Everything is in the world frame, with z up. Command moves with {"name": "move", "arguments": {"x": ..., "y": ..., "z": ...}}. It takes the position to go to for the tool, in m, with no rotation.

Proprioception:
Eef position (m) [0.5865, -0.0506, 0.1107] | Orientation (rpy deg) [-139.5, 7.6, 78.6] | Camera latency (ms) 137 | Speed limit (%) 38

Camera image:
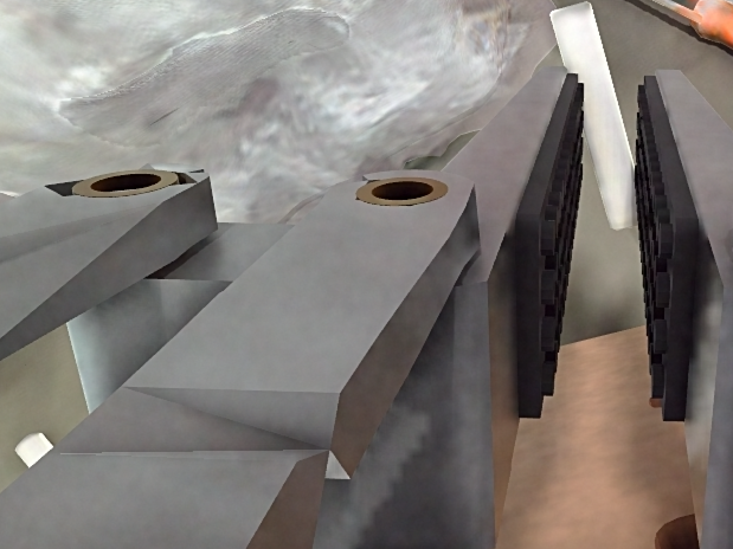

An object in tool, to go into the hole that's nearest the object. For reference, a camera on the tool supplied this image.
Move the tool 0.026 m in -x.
{"name": "move", "arguments": {"x": 0.5605, "y": -0.0506, "z": 0.1107}}
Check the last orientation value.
[-139.5, 7.6, 78.6]
